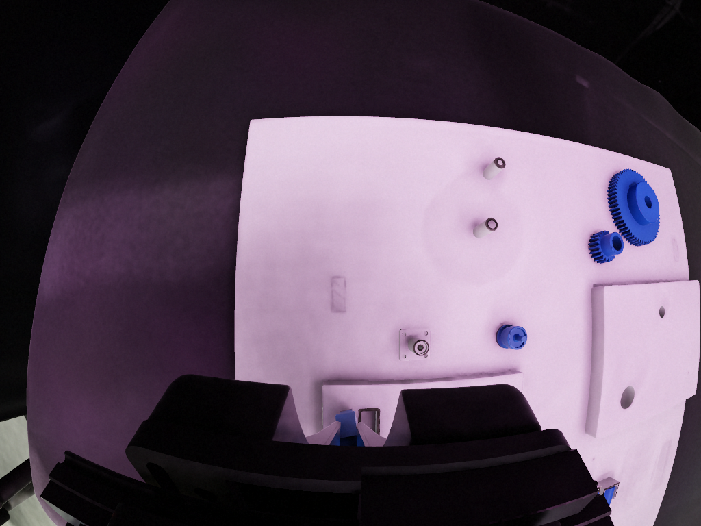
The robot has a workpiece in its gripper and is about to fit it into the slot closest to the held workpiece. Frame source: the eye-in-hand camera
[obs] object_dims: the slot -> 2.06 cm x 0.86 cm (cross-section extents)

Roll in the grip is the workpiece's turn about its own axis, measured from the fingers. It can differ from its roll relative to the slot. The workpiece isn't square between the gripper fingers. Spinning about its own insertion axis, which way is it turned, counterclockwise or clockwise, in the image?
counterclockwise
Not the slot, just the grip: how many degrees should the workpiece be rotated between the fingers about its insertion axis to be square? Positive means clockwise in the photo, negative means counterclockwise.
15°
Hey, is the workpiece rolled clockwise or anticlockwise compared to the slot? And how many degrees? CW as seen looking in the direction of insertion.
14° anticlockwise
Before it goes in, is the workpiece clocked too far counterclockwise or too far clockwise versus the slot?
counterclockwise
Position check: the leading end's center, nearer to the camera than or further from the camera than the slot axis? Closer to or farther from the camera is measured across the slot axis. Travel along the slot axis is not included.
Nearer
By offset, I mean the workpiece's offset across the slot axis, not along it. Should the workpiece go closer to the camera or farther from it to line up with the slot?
Farther
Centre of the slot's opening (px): [369, 428]
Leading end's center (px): [350, 425]
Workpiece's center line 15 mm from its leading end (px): [350, 436]
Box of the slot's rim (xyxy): [360, 410, 377, 445]
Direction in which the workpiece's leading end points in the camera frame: [0.00, 0.14, 0.99]
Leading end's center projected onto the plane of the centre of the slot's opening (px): [350, 423]
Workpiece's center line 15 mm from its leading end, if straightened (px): [350, 436]
